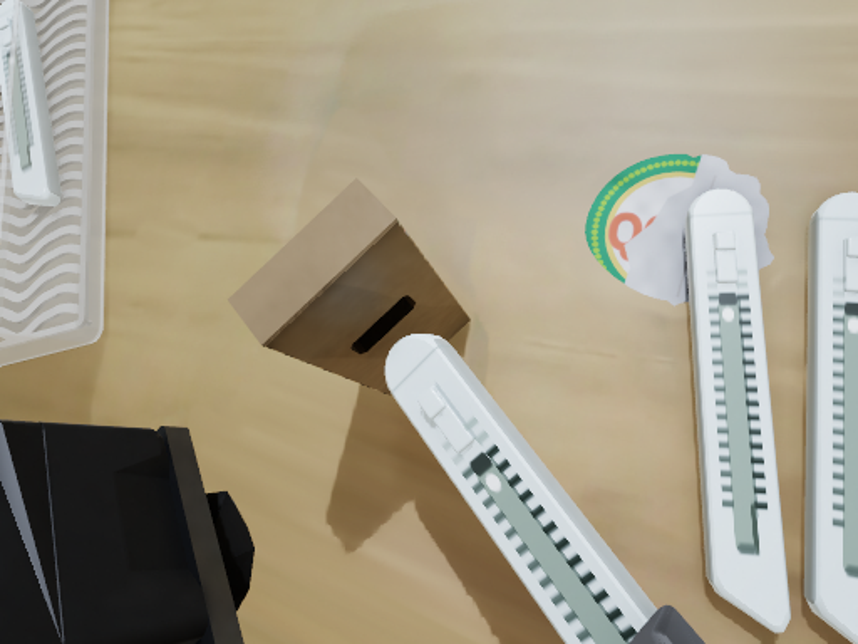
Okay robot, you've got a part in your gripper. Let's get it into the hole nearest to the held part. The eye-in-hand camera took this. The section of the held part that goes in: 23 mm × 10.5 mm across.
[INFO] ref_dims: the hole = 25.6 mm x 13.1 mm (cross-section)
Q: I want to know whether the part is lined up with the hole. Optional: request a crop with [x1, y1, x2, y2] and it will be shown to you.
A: [200, 230, 600, 630]
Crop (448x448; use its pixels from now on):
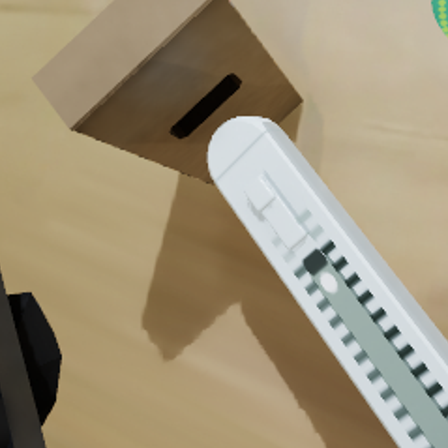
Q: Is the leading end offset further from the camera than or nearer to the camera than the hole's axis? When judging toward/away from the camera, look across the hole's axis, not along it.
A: Nearer
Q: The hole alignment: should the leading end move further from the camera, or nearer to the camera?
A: Further
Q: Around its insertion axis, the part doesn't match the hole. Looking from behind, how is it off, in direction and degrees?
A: Counter-clockwise by 18°
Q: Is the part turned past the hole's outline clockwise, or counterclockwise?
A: counterclockwise
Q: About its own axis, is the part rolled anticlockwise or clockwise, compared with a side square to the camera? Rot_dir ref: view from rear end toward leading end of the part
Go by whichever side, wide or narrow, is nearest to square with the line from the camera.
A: Anticlockwise
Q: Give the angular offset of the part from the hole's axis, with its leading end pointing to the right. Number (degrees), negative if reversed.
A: 5
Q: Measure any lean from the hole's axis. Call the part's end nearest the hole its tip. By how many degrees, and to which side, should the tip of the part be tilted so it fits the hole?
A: 5° to the left
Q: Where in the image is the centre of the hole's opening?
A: (206, 107)
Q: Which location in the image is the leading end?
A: (226, 126)
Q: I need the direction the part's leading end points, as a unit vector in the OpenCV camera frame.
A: [-0.57, -0.73, 0.37]
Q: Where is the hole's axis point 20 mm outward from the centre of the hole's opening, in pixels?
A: (249, 155)
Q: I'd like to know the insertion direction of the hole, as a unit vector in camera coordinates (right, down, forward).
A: [-0.63, -0.69, 0.35]
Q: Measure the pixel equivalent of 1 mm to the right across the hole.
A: 3.4
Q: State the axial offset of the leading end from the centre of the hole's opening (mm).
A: 10.8 mm
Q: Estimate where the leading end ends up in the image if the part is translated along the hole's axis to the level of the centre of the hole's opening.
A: (203, 100)
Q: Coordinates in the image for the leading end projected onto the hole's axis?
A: (229, 132)
